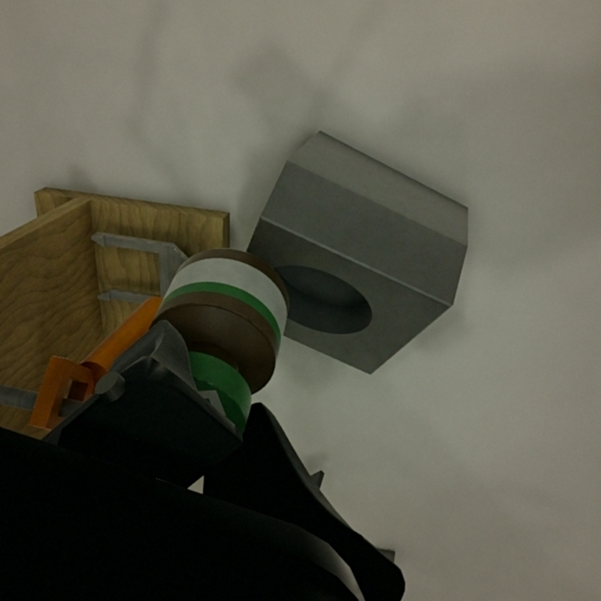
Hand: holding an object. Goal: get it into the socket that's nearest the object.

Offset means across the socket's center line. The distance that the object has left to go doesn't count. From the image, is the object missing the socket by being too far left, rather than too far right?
Yes
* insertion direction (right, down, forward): [0.32, -0.81, 0.49]
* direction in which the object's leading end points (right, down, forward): [0.13, -0.61, 0.78]
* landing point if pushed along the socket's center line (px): x=246, y=263
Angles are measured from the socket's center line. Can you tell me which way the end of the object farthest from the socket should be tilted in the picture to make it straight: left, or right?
Left
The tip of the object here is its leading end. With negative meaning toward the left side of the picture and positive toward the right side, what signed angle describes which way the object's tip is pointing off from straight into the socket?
-5°
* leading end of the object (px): x=232, y=294
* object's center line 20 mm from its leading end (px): x=219, y=330
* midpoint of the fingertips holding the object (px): x=191, y=392
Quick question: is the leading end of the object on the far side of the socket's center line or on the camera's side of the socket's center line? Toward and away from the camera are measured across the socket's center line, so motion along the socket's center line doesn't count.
camera's side
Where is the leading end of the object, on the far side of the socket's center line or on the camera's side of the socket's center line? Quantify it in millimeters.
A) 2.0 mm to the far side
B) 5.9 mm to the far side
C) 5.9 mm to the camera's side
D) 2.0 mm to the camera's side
C
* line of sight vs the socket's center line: 60°
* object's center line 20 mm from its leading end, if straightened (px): x=210, y=341
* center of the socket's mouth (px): x=315, y=301
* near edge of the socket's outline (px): x=331, y=274
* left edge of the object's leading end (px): x=177, y=274
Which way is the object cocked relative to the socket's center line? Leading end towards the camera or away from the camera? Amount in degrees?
23° away
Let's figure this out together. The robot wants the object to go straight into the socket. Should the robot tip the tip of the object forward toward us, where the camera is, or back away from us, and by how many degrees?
Forward toward us, 23 degrees.
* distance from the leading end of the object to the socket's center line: 29.9 mm
